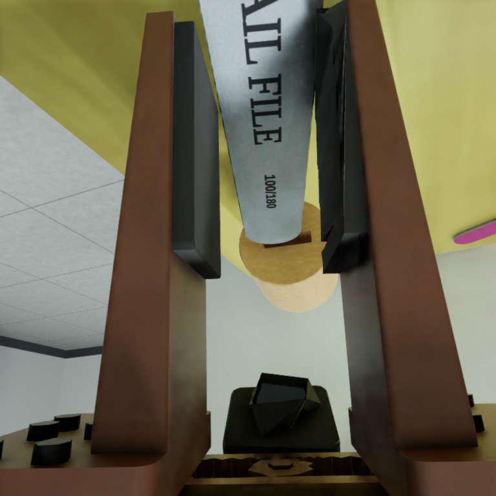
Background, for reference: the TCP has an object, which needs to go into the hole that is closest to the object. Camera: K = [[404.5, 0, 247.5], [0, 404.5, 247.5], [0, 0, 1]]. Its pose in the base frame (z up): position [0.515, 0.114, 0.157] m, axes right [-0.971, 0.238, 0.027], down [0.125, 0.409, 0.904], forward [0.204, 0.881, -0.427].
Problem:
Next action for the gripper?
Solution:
Tilt the object's back end 8° to the left and 4° away from the viewer, pivoting on its leading end. Shift the object 4 mm to the right and 7 mm away from the viewer. Then slide it straight in.
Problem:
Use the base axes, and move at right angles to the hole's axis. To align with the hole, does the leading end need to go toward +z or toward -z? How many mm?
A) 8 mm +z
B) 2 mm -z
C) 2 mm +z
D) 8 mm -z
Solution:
D
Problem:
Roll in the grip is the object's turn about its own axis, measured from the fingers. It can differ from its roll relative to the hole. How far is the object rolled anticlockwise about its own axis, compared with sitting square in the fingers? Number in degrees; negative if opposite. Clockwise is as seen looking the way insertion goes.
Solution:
+1
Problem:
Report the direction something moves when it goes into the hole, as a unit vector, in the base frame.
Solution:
[0.00, 1.00, 0.00]
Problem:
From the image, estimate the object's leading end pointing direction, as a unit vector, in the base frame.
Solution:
[0.16, 0.99, -0.03]
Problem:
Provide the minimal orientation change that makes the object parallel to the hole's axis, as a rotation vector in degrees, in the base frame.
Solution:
[2, 0, 9]
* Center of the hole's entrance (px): (285, 239)
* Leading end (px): (273, 239)
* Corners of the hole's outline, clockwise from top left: (259, 237), (310, 230), (311, 242), (259, 249)
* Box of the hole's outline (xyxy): [259, 230, 311, 249]
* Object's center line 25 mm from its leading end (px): (271, 206)
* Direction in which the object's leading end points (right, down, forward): [0.08, 0.39, 0.92]
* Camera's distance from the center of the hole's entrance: 16.7 cm
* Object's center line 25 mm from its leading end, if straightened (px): (258, 205)
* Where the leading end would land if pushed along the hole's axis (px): (280, 257)
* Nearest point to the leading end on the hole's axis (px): (278, 220)
